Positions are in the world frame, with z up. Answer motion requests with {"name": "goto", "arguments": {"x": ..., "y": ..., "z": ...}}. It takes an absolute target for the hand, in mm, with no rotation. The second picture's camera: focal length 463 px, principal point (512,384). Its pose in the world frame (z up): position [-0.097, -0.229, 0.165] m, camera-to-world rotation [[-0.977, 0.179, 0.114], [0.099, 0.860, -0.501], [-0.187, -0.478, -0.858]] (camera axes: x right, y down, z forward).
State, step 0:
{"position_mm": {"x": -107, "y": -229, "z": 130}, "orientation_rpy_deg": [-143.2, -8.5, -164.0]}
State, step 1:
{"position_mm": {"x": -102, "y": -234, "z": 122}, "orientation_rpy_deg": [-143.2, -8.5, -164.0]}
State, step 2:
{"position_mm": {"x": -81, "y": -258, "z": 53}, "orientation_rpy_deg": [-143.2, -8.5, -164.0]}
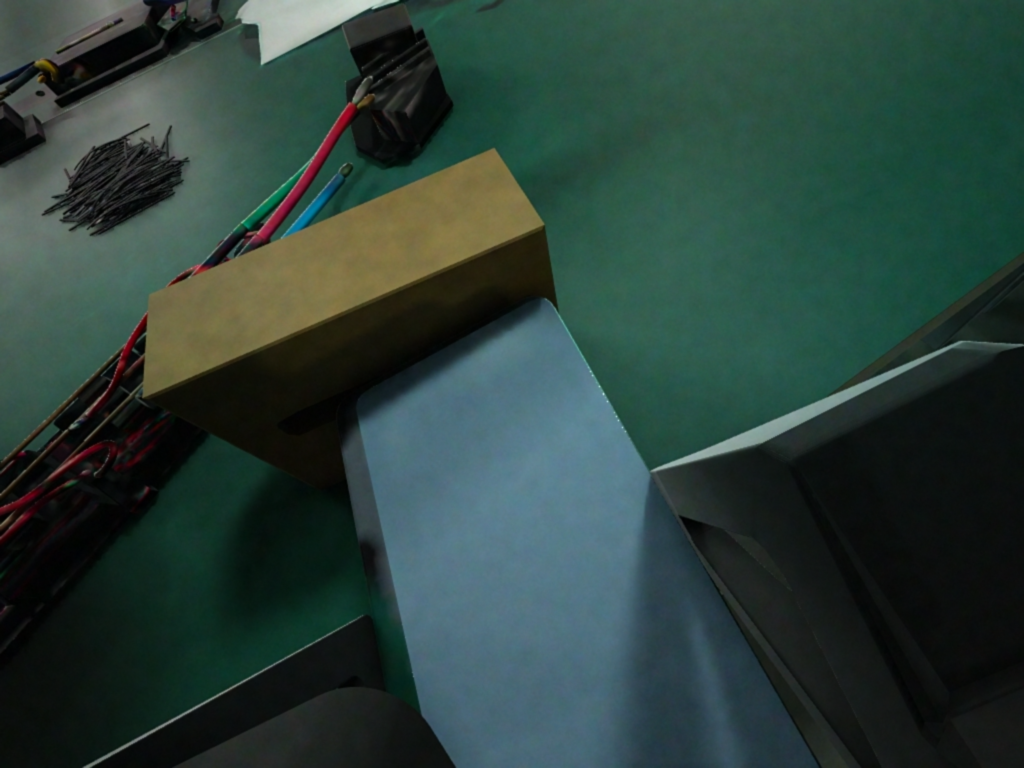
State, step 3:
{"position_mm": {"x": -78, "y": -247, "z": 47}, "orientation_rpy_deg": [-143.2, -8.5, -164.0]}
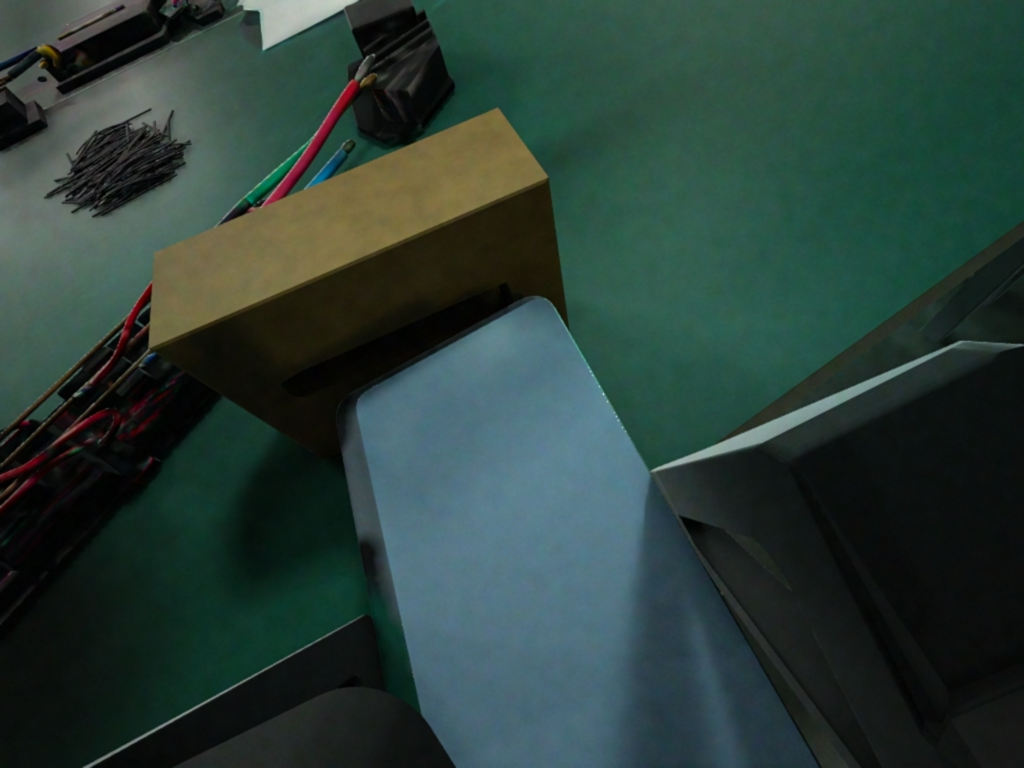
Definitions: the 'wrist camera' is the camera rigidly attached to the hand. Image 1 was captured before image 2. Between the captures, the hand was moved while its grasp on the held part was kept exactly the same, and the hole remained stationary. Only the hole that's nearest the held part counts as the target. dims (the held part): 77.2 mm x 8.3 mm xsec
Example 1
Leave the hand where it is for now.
{"name": "goto", "arguments": {"x": -78, "y": -247, "z": 47}}

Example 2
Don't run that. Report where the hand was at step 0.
{"x": -107, "y": -229, "z": 130}

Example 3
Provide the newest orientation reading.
[-143.2, -8.5, -164.0]

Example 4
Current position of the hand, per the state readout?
{"x": -78, "y": -247, "z": 47}
